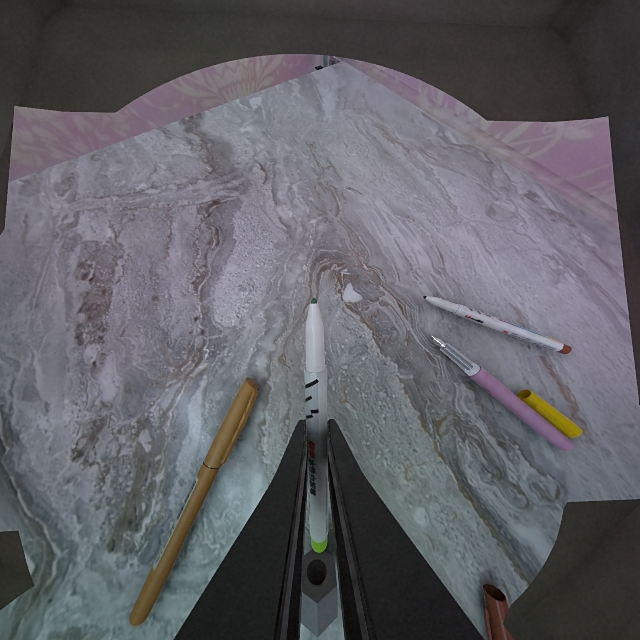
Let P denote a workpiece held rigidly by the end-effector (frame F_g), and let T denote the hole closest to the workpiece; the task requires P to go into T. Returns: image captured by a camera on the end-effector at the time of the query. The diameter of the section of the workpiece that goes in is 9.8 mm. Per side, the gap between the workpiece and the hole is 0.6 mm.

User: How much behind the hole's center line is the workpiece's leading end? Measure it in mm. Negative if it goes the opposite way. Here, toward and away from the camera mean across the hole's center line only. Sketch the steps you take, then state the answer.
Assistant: Leading end at (319, 542), hole at (316, 571)
Gap along the axis ≈ 18.3 mm
Pushed straight in, it lands at (319, 577)
Its miss has a component of 6.6 px toward the viewer
Scale that way ≈ 2.44 px/mm
Offset = 6.6 / 2.44 = 2.7 mm
=> -2.7

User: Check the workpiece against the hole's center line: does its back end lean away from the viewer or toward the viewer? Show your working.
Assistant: If it were straight, the workpiece would be seen about 42° from end-on
It's seen about 30° from end-on
Its back end leans 42 - 30 = 12° toward the viewer, so its leading end points away from the viewer
=> Toward
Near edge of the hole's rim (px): (316, 585)
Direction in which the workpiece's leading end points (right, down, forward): [0.02, 0.99, 0.17]
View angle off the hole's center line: 39°
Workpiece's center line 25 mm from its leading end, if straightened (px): (318, 493)
